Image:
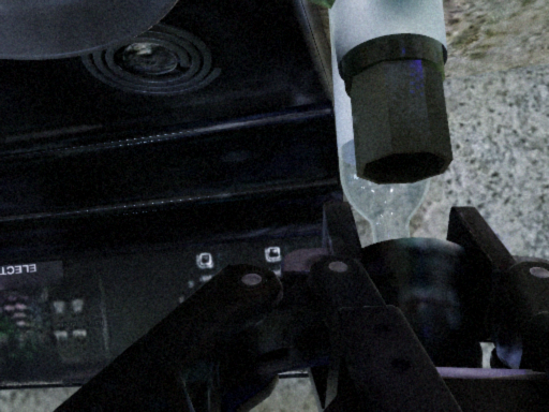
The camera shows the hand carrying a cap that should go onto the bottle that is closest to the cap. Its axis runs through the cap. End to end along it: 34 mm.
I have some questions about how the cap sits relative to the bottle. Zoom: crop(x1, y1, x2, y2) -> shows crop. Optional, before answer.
crop(269, 70, 549, 350)
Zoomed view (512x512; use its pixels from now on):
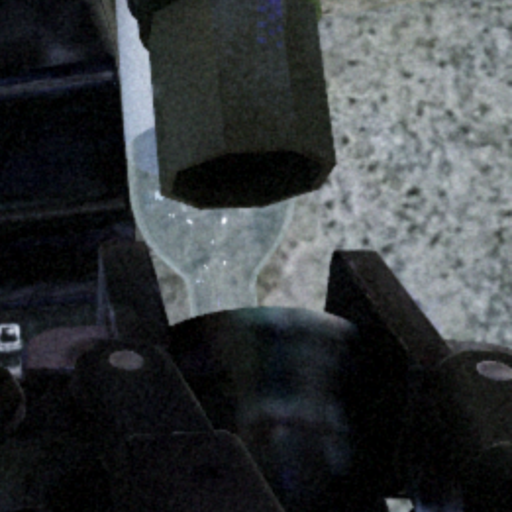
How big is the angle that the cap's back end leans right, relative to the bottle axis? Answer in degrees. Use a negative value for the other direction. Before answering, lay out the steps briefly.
Leading end at (254, 350)
10 mm back along its center line: (259, 416)
If it were straight, that would be at (261, 419)
The difference has a component of 1.2 px left
At about 7.26 px/mm, that's 1.2 / 7.26 = 0.2 mm
Its back end leans asin(0.2 / 10) = 1° that way, so its leading end points right
Final answer: -1
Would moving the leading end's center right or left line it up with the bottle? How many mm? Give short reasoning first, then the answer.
Leading end at (254, 350), bottle at (245, 180)
Gap along the axis ≈ 23.9 mm
Pushed straight on, it lands at (237, 195)
Its miss has a component of 9.3 px left
Scale that way ≈ 6.89 px/mm
Offset = 9.3 / 6.89 = 1.3 mm
Final answer: Right, 1.3 mm
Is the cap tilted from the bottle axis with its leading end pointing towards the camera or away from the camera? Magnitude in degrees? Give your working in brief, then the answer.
If it were straight, the cap would be seen about 78° from end-on
It's seen about 68° from end-on
Its back end leans 78 - 68 = 10° towards the camera, so its leading end points away from the camera
Final answer: Away, 10°
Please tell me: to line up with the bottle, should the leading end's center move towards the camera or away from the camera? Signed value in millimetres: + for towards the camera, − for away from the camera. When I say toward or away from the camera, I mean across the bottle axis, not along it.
6.1
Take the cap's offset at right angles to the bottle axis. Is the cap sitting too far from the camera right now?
Yes
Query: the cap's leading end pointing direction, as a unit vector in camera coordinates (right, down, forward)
[0.02, -0.89, 0.46]
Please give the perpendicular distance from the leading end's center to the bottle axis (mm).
6.2 mm
